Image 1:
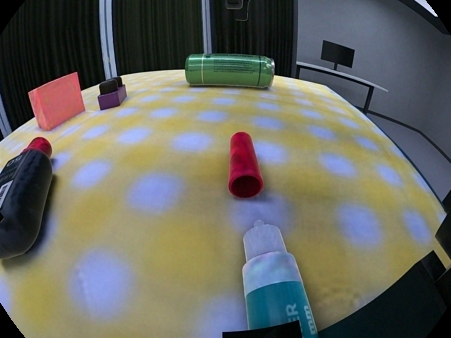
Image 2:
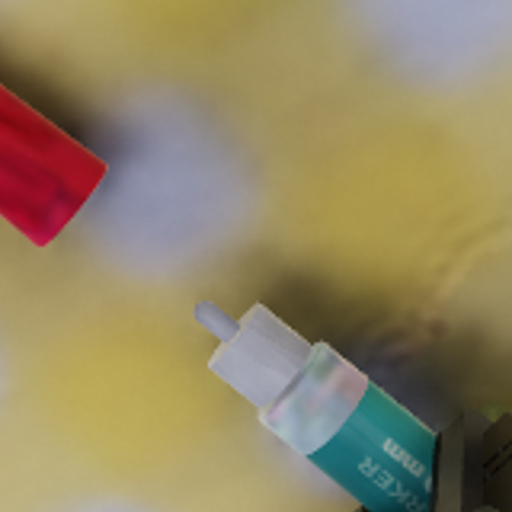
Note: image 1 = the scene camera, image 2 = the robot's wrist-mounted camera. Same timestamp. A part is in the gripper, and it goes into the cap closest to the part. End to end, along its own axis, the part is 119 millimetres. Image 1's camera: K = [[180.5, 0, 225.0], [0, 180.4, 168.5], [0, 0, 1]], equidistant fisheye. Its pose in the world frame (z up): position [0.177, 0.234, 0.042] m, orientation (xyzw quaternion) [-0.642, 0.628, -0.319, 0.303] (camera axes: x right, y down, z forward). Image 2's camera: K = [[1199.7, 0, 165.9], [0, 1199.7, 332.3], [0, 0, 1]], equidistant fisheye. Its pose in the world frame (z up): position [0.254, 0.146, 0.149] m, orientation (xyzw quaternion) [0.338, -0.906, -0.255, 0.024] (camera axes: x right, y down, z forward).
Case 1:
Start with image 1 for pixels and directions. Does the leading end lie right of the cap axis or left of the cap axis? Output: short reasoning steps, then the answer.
Leading end at [258, 221], cap at [246, 186]
Gap along the axis ≈ 22.9 mm
Pushed straight in, it lands at [252, 179]
Its miss has a component of 6.9 px right
Scale that way ≈ 2.2 px/mm
Offset = 6.9 / 2.2 = 3.1 mm
Answer: right
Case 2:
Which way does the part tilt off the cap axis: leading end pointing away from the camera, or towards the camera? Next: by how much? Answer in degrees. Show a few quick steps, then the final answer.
If it were straight, the part would be seen about 55° from end-on
It's seen about 49° from end-on
Its rear end leans 55 - 49 = 6° towards the camera, so its leading end points away from the camera
Answer: away, 6°
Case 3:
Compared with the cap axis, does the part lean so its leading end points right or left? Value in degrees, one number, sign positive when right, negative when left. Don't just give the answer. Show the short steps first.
Leading end at [258, 221]
30 mm back along its center line: [277, 301]
If it were straight, that would be at [267, 306]
The difference has a component of 9.0 px right
At about 3.81 px/mm, that's 9.0 / 3.81 = 2.4 mm
Its rear end leans asin(2.4 / 30) = 5° that way, so its leading end points left
Answer: -5
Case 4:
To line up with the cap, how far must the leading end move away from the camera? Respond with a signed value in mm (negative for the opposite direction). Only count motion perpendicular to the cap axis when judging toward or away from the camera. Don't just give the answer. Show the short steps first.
Image 1: leading end at [258, 221], cap at [246, 186]
Image 2: leading end at [196, 304], cap at [74, 207]
Let g be the gap along the axis, d the offset away from image 1's camera, and s the offset to the right in image 1
s ≈ 3.2 mm
In image 1 it looks 12.7 mm out along the axis: 0.69 g + 0.72 d - 0.02 s = 12.7
In image 2 it looks 23.3 mm out along the axis: 1.0 g - 0.07 d + 0.06 s = 23.3
Solving: g = 22.8 mm, d = -4.1 mm
Answer: +4.1
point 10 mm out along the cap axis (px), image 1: [247, 203]
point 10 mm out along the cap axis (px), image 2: [125, 247]
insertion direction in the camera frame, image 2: [-0.77, -0.60, -0.22]
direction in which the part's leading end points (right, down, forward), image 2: [-0.78, -0.62, -0.08]
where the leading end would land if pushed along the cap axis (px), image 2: [76, 209]
